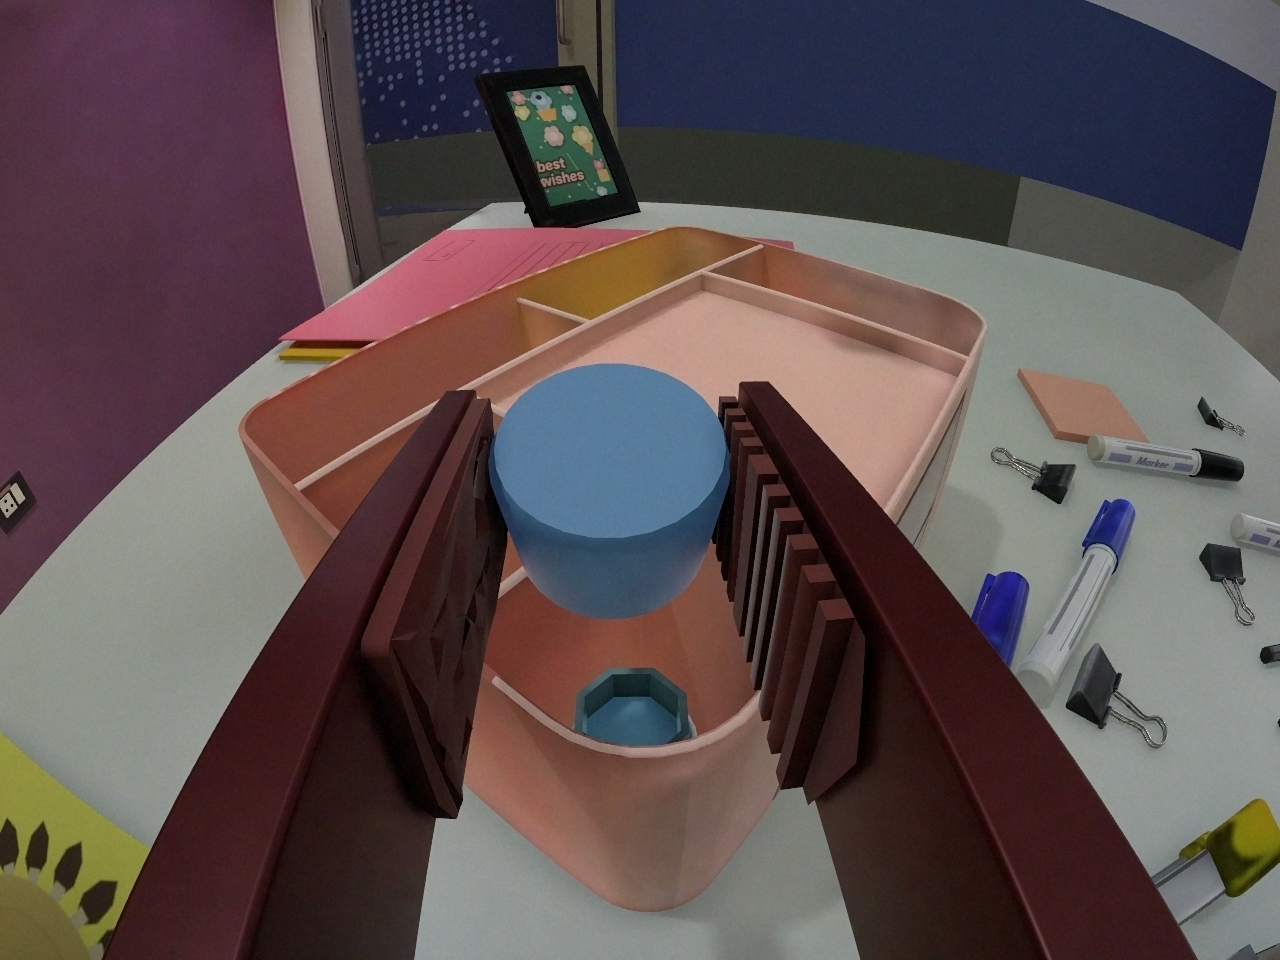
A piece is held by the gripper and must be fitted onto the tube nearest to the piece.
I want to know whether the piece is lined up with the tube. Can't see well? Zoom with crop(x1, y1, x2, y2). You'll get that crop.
crop(300, 390, 810, 900)
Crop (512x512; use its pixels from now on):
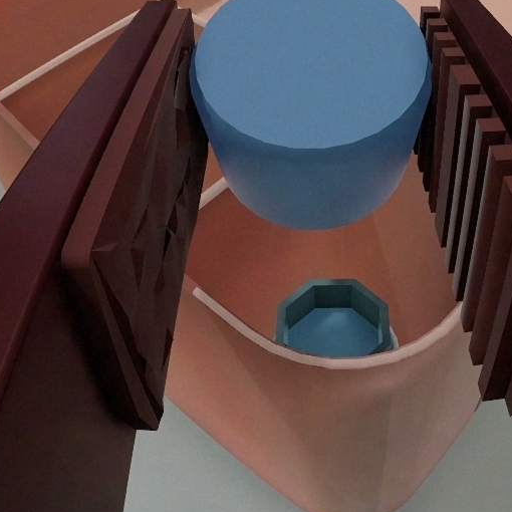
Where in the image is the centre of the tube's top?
x=332, y=324
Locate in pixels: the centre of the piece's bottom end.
x=313, y=151
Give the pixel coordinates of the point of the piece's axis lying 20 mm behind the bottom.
x=311, y=55
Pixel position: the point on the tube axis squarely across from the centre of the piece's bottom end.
x=328, y=195
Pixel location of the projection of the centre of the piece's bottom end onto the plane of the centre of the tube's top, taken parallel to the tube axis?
x=320, y=285
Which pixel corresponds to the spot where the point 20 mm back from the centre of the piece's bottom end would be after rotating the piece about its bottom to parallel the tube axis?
x=307, y=29
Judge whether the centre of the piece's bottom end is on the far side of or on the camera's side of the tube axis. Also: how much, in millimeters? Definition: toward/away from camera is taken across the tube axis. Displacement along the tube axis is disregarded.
far side, 8.2 mm
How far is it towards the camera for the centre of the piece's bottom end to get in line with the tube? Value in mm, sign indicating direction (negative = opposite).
+8.2
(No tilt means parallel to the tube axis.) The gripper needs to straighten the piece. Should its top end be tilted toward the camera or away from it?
away
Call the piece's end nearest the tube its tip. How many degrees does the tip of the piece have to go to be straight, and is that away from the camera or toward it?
13°, toward the camera
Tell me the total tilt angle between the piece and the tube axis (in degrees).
13 deg
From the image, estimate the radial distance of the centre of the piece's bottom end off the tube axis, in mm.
8.4 mm
